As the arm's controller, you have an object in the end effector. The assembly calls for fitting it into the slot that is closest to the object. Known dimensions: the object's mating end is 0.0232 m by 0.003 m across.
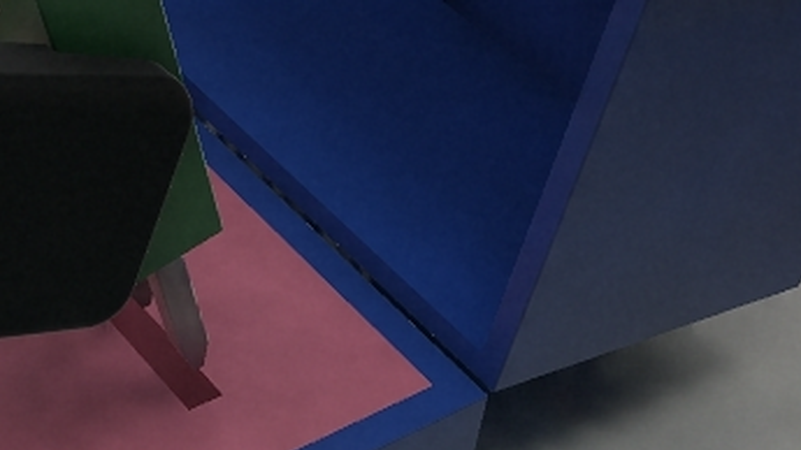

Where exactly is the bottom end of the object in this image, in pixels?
(144, 303)
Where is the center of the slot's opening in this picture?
(138, 327)
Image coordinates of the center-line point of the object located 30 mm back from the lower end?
(65, 79)
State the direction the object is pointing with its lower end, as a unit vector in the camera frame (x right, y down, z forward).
[0.19, 0.53, 0.82]
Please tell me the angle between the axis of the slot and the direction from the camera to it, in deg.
46.7 degrees
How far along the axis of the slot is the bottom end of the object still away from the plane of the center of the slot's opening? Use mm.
3.2 mm
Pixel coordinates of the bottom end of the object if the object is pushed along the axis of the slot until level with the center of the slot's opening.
(144, 326)
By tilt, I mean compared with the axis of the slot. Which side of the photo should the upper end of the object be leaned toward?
The right.
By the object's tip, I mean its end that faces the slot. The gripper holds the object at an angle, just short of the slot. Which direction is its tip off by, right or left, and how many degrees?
Right, 13.6 degrees
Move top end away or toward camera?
away
